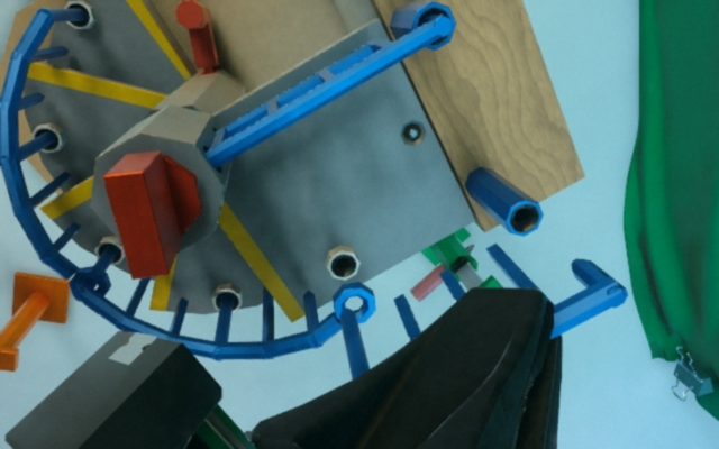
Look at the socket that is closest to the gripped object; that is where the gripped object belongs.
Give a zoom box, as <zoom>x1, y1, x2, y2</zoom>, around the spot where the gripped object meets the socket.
<zoom>290, 250, 410, 370</zoom>
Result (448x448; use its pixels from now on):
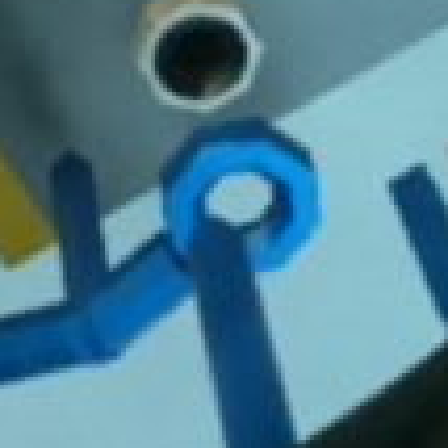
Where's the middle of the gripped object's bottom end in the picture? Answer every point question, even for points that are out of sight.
(211, 226)
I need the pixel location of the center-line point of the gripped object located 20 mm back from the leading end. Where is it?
(238, 345)
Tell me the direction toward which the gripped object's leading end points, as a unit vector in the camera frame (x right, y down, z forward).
[-0.15, -0.38, 0.91]
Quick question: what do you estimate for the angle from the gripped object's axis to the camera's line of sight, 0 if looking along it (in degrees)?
32.6
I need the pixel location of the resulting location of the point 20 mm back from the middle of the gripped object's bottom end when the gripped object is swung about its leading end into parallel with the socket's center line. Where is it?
(241, 345)
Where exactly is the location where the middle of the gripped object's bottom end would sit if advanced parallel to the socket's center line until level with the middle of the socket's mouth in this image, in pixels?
(202, 189)
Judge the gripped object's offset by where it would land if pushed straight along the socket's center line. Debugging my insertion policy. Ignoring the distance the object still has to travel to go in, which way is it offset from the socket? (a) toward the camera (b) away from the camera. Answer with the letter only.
a
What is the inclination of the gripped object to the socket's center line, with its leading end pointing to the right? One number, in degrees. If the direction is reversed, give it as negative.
+0.7
